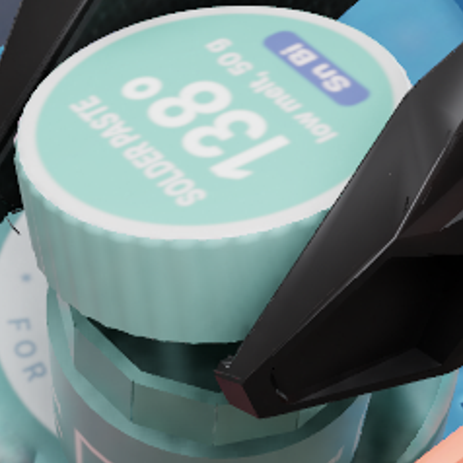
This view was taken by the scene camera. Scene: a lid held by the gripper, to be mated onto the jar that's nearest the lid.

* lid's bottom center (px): (229, 217)
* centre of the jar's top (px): (221, 260)
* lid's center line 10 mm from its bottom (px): (217, 133)
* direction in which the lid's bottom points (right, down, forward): [0.07, 0.76, 0.65]
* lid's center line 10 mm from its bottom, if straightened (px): (234, 160)
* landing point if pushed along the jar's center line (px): (224, 263)
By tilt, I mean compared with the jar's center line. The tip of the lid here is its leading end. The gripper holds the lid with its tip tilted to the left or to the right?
The tip is tilted to the right.
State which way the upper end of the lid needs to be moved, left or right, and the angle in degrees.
Right, 11 degrees
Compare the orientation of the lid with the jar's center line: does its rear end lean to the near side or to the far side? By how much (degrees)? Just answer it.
far side, 20°
